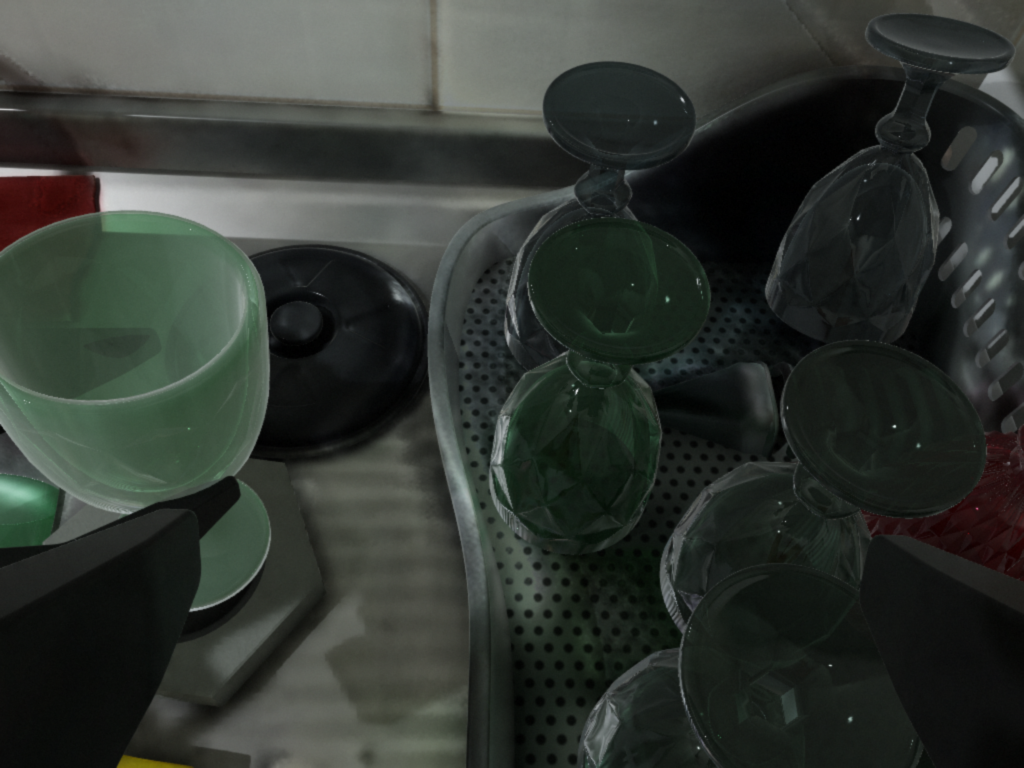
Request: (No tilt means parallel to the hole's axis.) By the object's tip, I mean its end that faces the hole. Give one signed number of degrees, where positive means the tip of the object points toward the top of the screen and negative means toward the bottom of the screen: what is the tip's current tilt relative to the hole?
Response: -4
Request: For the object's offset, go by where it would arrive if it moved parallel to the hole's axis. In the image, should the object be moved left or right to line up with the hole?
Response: Left
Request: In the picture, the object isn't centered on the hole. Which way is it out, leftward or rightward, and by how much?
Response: Rightward, 8.2 mm
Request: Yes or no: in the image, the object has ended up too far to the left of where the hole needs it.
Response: No
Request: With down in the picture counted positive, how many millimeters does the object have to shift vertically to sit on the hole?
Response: 3.9 mm
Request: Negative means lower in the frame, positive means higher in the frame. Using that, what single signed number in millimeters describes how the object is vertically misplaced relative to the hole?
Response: +3.9 mm
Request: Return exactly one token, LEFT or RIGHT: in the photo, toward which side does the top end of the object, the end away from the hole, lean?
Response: RIGHT
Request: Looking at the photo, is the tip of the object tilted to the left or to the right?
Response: To the left.
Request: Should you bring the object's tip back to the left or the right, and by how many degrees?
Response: The right, 5°
